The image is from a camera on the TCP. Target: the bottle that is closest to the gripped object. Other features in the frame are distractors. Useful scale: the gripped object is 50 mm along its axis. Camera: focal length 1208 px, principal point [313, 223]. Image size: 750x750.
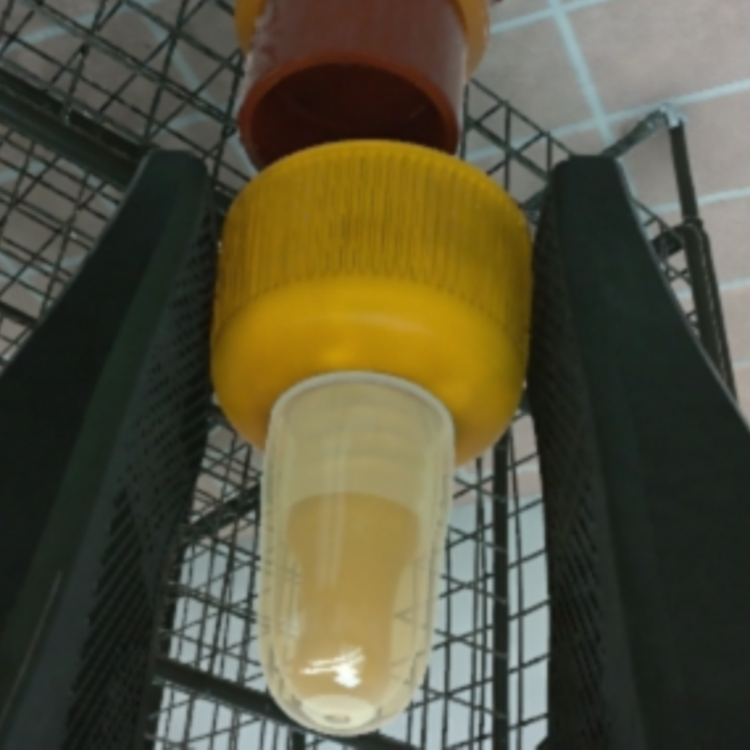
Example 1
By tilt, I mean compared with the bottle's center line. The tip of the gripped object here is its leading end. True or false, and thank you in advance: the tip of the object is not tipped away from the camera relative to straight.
False
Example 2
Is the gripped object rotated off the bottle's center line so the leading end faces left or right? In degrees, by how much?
0°
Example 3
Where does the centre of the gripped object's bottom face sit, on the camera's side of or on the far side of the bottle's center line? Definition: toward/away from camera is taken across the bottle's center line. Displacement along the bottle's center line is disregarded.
Far side
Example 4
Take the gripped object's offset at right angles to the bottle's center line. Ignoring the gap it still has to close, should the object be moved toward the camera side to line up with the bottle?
Yes
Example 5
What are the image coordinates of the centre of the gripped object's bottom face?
[376, 251]
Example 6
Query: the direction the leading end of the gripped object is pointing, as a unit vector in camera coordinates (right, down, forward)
[0.09, -0.72, 0.69]
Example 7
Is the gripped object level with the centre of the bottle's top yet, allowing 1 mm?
No
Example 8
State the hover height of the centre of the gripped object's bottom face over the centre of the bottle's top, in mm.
11.8 mm
